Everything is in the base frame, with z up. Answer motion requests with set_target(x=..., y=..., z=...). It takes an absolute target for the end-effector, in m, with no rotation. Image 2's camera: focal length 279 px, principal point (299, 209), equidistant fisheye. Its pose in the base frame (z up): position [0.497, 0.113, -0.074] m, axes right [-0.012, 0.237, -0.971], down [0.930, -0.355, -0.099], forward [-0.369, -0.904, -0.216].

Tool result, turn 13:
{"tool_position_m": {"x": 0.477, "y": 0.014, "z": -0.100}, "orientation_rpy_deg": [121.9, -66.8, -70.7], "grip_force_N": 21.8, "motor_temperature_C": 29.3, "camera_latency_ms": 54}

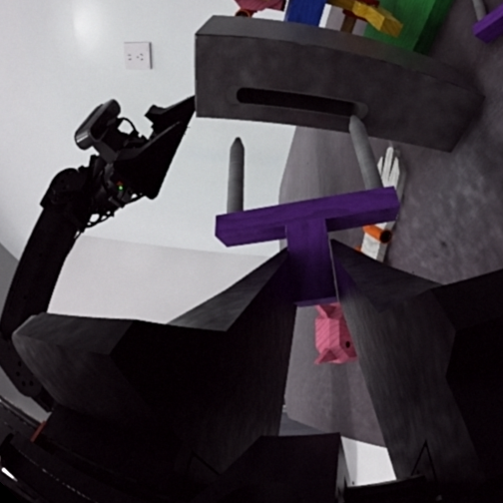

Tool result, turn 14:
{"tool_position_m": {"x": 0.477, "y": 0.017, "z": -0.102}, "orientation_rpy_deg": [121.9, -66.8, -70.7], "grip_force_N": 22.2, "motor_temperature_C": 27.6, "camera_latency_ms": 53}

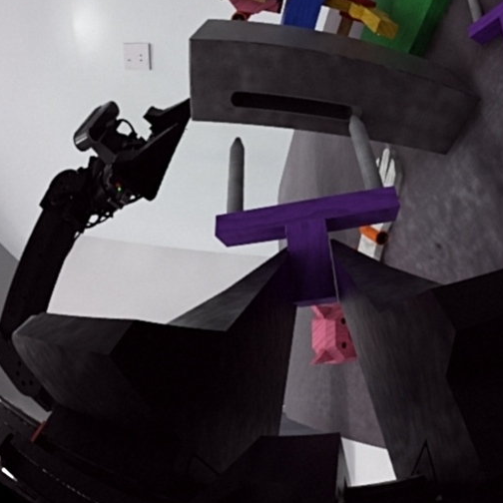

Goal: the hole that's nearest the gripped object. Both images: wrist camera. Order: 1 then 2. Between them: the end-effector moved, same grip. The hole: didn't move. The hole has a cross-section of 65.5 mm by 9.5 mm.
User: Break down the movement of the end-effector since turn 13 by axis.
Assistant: {"x": 0.000, "y": 0.003, "z": -0.002}

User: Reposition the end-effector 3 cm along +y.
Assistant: set_target(x=0.477, y=0.047, z=-0.102)

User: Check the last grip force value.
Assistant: 22.2 N
